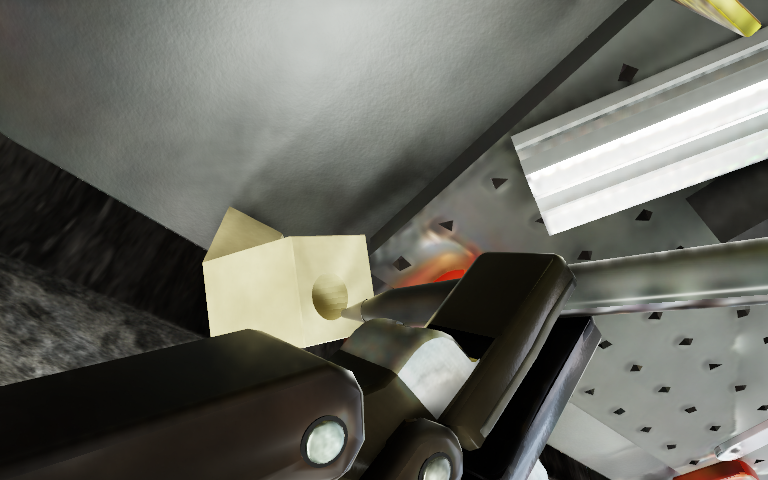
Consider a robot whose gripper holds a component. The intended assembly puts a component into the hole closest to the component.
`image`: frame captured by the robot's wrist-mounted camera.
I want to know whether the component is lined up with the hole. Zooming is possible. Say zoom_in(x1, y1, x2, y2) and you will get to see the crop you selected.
zoom_in(240, 220, 460, 440)
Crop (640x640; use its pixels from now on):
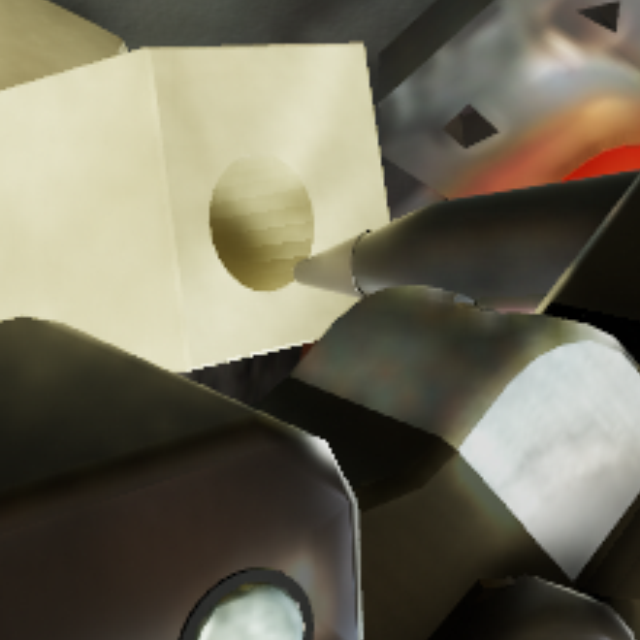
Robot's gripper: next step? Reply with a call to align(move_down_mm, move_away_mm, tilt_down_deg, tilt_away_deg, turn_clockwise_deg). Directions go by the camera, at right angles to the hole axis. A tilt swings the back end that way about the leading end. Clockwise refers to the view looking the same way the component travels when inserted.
align(-5.4, 2.4, -1, 0, 0)
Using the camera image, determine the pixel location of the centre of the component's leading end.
(301,273)
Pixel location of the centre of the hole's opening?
(263,222)
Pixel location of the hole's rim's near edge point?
(209,228)
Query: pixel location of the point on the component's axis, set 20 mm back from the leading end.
(459,257)
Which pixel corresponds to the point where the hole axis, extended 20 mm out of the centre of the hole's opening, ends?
(408,199)
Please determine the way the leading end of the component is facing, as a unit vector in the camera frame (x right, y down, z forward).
[-0.73, 0.17, 0.66]
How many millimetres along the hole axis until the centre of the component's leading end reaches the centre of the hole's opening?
7.1 mm
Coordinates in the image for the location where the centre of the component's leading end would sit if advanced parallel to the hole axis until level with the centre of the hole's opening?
(252,278)
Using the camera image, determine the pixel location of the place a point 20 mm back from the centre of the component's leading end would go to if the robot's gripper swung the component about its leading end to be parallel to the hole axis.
(458,255)
